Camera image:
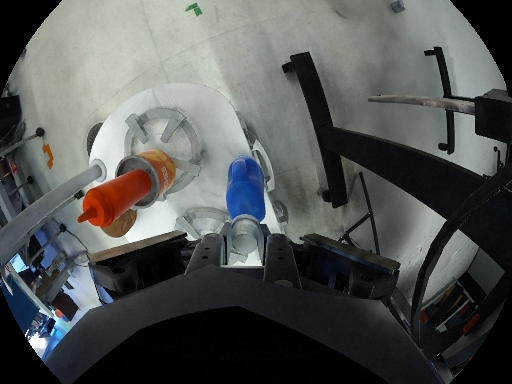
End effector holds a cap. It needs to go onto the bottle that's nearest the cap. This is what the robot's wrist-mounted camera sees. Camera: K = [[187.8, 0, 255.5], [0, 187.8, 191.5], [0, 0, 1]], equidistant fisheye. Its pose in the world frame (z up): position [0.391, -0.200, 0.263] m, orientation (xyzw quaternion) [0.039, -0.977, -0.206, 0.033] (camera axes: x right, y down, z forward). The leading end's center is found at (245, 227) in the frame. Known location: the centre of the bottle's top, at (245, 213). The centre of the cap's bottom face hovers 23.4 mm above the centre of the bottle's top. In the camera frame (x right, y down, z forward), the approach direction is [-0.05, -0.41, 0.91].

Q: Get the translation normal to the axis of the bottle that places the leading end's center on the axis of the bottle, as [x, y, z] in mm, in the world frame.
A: [0.0, -0.2, 0.0]
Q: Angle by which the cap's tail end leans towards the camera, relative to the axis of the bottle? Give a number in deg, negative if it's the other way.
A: 3.1
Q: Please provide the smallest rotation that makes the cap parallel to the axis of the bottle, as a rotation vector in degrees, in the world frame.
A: [-3, -1, 0]
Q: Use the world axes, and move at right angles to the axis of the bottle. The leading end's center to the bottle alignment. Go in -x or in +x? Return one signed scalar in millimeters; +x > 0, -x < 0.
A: 0.0
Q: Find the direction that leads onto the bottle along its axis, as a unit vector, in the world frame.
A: [0.00, 0.00, -1.00]
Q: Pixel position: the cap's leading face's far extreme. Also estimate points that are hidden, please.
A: (245, 239)
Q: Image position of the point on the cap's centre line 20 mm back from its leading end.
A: (244, 241)
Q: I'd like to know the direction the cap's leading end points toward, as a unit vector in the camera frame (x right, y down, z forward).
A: [-0.03, -0.35, 0.93]
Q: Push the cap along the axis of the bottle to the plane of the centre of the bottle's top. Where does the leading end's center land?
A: (245, 213)
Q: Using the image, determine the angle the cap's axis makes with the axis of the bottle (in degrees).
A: 3.3°
